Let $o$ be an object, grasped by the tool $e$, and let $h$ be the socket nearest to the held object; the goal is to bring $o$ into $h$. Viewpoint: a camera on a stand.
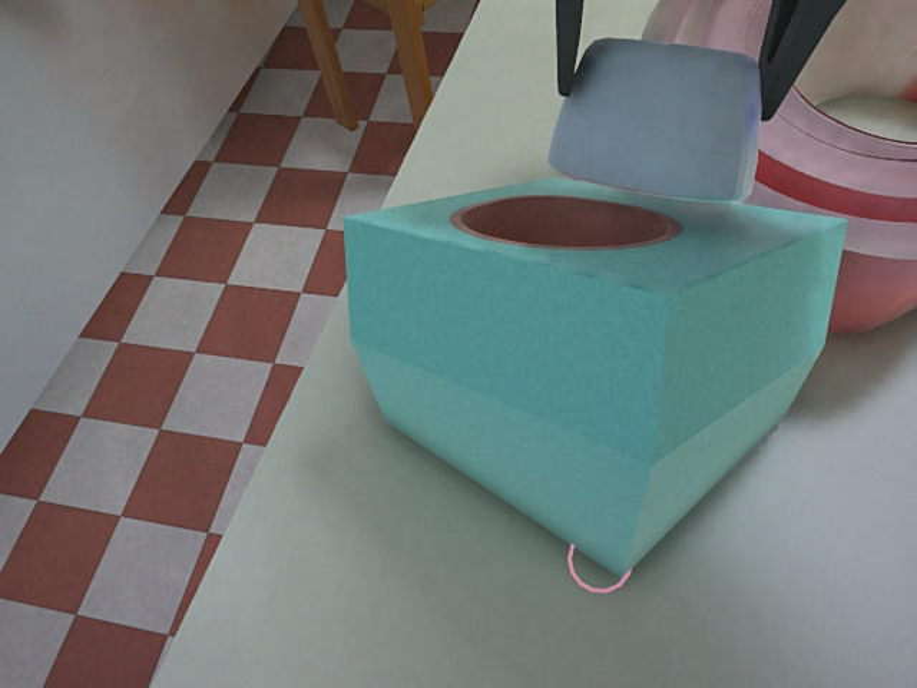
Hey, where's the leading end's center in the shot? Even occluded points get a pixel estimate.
[644, 179]
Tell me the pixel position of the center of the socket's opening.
[563, 218]
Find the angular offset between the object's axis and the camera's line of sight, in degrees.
83 deg
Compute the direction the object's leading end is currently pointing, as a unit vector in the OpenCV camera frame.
[-0.12, 0.93, 0.36]
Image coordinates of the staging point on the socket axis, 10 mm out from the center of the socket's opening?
[565, 185]
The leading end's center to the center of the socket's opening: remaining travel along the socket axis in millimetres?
10.3 mm
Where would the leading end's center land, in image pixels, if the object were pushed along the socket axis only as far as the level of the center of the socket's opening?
[641, 212]
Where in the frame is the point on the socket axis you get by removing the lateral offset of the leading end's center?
[565, 184]
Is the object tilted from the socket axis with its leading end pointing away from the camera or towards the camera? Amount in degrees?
towards, 2 deg
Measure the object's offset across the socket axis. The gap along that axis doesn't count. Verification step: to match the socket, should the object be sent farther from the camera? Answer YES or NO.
NO
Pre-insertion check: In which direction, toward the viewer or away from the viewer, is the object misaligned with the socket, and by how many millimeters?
Away from the viewer, 12.9 mm
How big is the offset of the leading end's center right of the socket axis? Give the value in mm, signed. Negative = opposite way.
23.9
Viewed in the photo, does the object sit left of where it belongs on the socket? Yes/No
No
